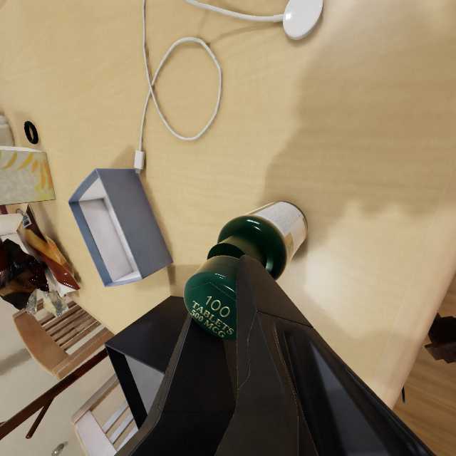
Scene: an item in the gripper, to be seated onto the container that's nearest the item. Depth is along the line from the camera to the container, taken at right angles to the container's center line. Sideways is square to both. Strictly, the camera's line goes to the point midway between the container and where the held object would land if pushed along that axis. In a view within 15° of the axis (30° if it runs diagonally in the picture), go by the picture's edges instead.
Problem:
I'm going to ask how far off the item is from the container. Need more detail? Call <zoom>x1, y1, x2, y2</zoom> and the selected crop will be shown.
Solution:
<zoom>160, 210, 300, 350</zoom>
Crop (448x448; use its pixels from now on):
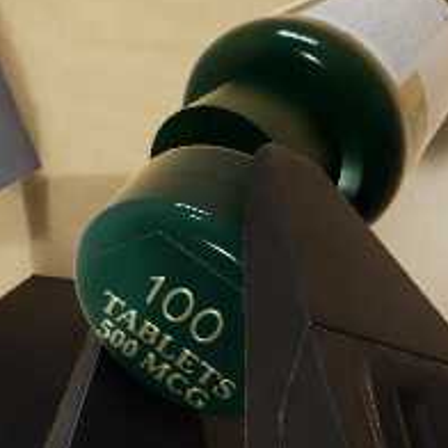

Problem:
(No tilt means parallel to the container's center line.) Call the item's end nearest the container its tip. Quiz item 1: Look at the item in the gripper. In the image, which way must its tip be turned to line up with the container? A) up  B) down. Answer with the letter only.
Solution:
B
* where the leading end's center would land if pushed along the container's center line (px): [239, 232]
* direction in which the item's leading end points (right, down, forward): [0.38, -0.37, 0.85]
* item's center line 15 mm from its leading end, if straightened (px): [176, 294]
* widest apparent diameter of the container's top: 178 px
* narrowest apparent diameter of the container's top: 132 px
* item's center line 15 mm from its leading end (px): [190, 308]
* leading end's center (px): [227, 244]
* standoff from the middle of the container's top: 4 mm
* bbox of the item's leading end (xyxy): [126, 143, 341, 336]
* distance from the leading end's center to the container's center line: 9 mm
